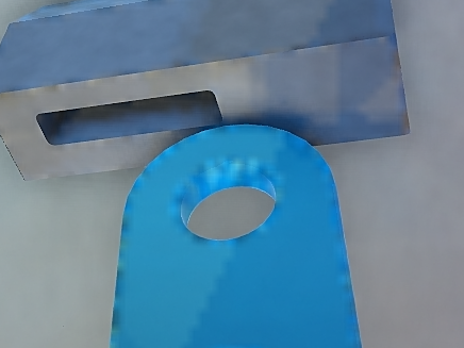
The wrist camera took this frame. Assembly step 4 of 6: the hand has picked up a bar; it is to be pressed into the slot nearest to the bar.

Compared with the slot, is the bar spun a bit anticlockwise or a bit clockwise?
clockwise
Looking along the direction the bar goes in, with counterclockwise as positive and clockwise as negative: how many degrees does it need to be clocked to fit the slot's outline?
2°
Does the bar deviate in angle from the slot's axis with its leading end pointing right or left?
Left
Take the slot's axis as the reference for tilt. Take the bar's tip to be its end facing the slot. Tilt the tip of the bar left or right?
Right
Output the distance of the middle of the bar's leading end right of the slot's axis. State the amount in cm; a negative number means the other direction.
1.81
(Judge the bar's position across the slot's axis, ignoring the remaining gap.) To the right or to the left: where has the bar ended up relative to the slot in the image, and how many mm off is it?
To the right, 18.1 mm
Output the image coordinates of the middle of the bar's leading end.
(228, 136)
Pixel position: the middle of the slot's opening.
(128, 118)
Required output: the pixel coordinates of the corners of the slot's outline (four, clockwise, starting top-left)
(33, 114), (213, 89), (224, 123), (49, 146)
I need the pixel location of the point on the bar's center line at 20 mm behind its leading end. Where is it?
(230, 225)
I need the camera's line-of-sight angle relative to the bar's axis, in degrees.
44
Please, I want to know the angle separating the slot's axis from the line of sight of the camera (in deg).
44
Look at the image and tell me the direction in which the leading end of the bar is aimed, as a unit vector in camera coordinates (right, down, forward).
[0.00, -0.62, 0.79]
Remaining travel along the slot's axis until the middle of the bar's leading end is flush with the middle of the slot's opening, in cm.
0.20 cm
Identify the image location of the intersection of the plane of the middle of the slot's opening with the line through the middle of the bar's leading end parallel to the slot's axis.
(229, 128)
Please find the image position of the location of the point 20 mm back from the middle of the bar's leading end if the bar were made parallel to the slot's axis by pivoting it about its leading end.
(220, 224)
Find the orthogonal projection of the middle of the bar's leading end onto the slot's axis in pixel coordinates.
(126, 126)
